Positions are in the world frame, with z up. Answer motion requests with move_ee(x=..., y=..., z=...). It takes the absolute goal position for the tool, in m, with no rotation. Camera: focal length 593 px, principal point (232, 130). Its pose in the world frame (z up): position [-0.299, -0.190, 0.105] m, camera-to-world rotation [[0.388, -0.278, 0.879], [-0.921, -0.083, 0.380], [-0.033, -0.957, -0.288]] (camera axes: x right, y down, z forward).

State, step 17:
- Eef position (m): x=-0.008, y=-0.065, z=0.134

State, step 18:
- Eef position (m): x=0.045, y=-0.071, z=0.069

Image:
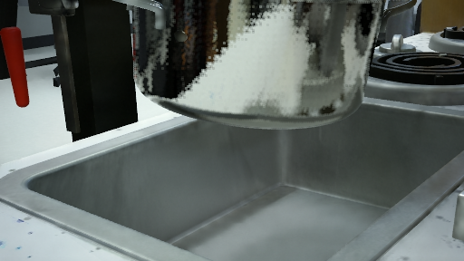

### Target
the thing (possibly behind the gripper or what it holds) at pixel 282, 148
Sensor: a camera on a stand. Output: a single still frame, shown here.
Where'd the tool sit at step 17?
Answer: x=-0.008, y=-0.065, z=0.134
